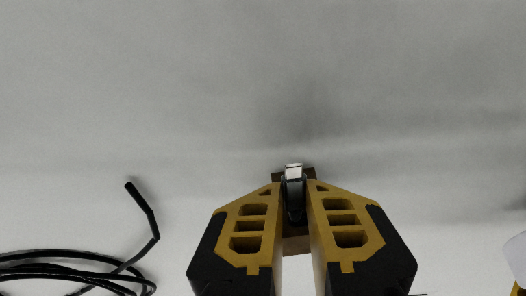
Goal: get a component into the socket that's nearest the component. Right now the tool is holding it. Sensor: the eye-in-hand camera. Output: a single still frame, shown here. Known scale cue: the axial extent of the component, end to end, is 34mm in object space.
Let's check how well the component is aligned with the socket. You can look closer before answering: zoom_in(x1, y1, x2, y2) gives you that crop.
zoom_in(250, 160, 360, 270)
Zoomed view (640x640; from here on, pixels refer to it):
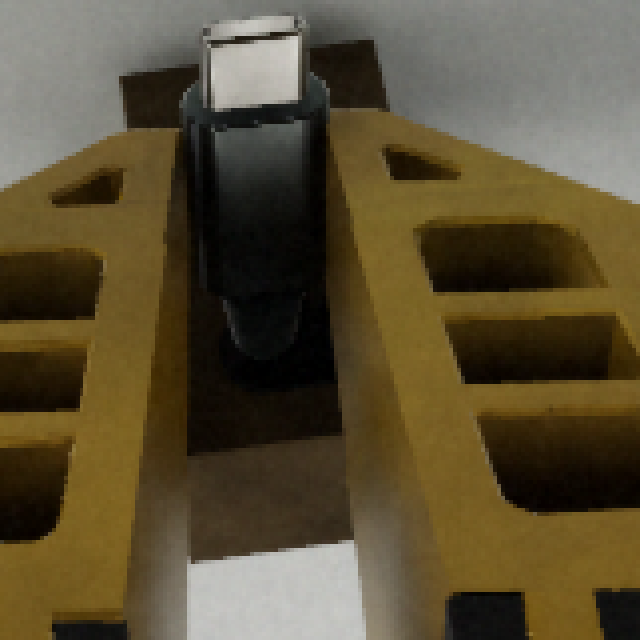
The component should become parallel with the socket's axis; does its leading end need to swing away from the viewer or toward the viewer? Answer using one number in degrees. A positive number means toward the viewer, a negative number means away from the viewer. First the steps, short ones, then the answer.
If it were straight, the component would be seen about 26° from end-on
It's seen about 41° from end-on
Its tail end leans 41 - 26 = 15° away from the viewer, so its leading end points toward the viewer
Answer: -15
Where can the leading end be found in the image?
[264, 339]
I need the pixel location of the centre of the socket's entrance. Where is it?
[299, 344]
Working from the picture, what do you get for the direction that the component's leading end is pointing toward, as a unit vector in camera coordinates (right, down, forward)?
[0.08, 0.80, 0.60]
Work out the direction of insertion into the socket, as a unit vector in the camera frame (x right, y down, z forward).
[0.12, 0.60, 0.79]
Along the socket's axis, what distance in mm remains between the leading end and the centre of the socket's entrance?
2.6 mm
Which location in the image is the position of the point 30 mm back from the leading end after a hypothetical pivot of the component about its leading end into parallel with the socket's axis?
[247, 157]
